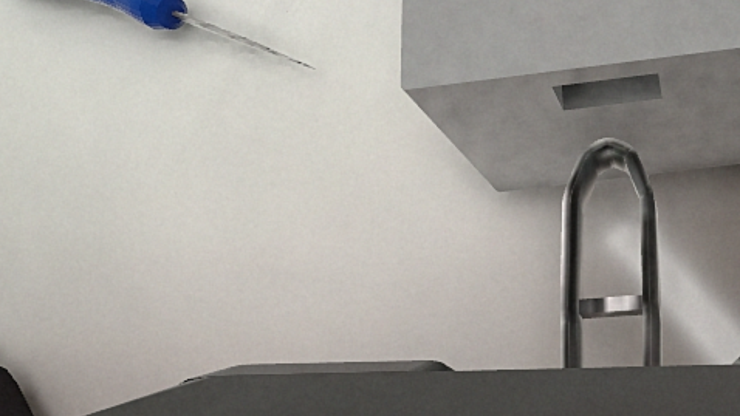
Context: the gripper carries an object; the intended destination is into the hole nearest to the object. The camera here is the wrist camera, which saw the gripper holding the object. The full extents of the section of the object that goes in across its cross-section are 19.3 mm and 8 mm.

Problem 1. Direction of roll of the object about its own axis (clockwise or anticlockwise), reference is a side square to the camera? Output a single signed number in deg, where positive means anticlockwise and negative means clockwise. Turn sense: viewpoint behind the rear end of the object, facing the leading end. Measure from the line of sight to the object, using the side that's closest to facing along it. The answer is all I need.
+10
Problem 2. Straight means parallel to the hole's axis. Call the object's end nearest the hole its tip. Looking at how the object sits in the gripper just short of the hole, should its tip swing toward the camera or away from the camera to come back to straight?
Its tip should swing 6° toward the camera.
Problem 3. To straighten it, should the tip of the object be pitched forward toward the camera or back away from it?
The tip should be pitched forward toward the camera.
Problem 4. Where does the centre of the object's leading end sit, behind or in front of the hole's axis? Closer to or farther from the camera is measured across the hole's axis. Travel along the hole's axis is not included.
Behind
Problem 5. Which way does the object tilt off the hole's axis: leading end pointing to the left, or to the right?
Right
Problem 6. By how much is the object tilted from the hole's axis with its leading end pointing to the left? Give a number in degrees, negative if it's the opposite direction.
-5
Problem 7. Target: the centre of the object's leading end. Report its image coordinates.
(611, 146)
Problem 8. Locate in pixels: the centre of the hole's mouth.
(608, 92)
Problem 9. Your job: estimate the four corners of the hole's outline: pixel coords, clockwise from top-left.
(551, 86), (658, 73), (662, 98), (563, 110)
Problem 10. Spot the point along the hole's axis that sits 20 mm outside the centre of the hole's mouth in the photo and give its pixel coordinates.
(616, 181)
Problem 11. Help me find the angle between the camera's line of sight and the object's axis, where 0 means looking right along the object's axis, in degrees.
59 degrees
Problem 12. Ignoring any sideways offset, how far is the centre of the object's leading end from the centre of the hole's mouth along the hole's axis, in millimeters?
6.7 mm
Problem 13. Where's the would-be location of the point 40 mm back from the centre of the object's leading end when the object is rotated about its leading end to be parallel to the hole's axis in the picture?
(625, 323)
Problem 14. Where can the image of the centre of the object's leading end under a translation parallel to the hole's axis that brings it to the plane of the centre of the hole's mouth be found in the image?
(608, 119)
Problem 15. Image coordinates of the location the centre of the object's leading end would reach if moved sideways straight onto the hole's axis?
(611, 121)
